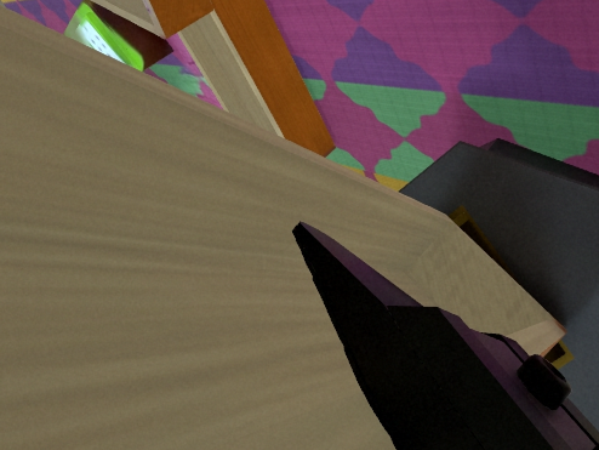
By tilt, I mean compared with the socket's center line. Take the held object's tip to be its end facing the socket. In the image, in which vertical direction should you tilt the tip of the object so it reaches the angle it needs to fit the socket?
Down
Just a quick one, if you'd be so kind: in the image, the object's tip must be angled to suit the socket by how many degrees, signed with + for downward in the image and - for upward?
+2°
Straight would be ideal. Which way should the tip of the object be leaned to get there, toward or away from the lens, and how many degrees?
Toward the lens, 2°
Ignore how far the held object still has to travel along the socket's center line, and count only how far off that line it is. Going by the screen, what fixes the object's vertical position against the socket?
Bring it lower
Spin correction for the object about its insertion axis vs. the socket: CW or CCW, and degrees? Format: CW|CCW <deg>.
CW 10
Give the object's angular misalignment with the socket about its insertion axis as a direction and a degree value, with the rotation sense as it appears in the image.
anticlockwise 10 deg
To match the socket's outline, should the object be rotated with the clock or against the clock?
with
